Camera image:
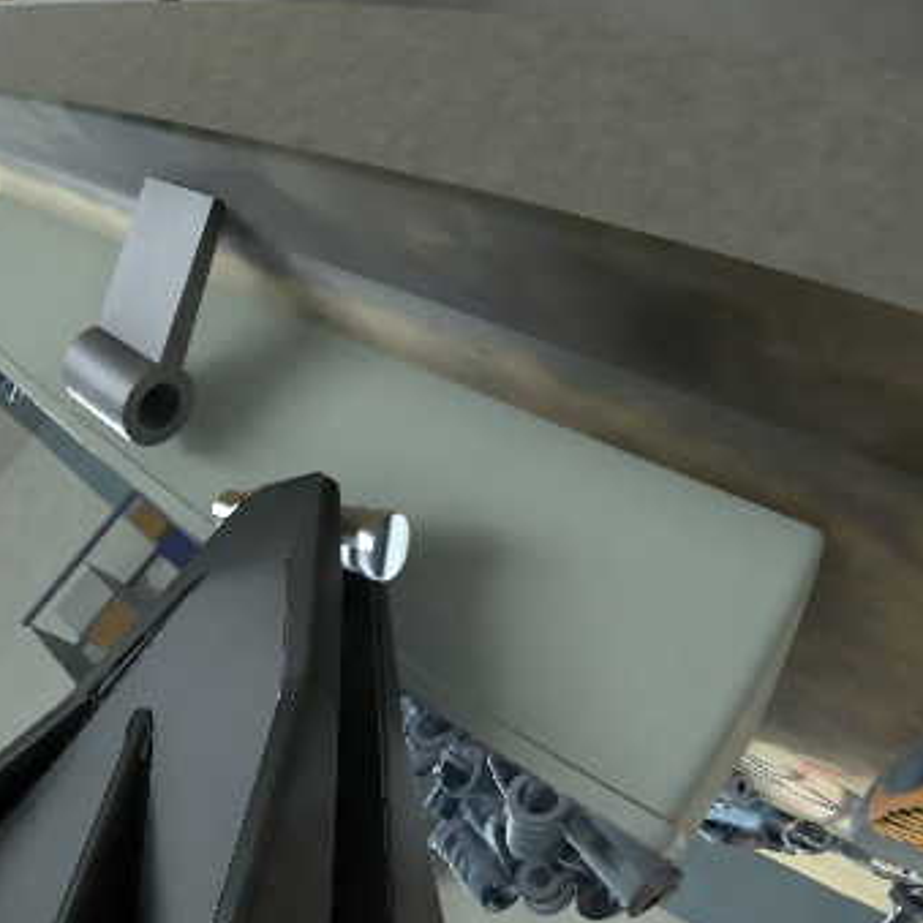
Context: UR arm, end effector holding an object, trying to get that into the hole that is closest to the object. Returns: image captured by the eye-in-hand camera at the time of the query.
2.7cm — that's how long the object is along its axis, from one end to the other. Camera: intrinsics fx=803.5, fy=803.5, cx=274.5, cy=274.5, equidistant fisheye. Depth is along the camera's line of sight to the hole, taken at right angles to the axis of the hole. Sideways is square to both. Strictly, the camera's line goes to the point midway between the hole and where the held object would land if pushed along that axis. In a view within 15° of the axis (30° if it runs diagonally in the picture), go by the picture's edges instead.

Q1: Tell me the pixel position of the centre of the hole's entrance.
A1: (159, 406)
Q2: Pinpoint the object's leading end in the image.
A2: (225, 511)
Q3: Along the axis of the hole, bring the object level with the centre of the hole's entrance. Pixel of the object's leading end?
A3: (120, 431)
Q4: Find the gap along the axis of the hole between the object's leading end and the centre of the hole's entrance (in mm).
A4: 26.8 mm
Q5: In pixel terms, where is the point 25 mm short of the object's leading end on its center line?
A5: (378, 543)
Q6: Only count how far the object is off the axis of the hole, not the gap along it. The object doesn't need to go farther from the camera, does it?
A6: Yes, it does.
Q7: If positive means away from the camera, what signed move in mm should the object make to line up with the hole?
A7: +4.0 mm
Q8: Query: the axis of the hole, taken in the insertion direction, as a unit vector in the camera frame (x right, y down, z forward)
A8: [-0.68, -0.29, 0.68]
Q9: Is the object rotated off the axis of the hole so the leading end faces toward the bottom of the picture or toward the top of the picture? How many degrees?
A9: down, 18°
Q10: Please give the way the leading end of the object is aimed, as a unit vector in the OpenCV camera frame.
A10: [-0.78, 0.02, 0.63]
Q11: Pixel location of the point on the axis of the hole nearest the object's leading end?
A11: (268, 479)
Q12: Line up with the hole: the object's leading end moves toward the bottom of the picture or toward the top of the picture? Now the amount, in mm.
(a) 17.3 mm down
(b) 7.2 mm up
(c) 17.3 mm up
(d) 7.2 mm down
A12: b
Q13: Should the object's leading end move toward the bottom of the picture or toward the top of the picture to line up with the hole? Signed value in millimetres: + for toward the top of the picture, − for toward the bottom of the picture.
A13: 7.2
